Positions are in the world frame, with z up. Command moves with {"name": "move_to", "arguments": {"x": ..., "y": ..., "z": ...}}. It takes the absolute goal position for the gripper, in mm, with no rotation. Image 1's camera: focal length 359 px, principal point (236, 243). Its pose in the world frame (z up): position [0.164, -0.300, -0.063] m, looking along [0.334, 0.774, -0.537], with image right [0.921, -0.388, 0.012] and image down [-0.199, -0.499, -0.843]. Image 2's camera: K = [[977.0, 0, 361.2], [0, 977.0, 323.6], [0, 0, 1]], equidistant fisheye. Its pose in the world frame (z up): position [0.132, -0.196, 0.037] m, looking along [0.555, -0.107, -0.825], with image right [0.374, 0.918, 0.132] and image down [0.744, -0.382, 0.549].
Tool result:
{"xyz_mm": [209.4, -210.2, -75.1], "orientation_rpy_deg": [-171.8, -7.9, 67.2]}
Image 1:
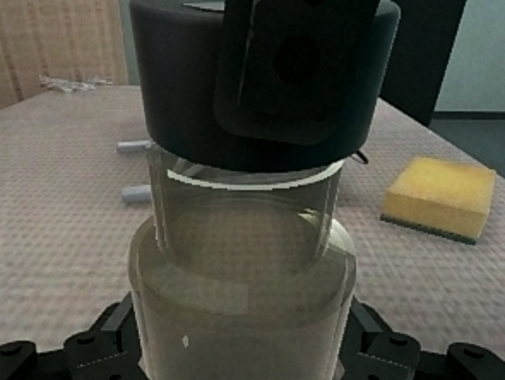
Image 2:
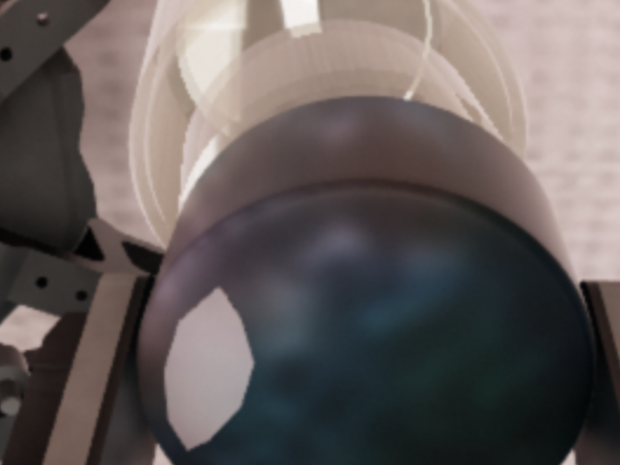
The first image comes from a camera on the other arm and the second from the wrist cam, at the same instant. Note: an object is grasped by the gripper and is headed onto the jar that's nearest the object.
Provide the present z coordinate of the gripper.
-75.1 mm
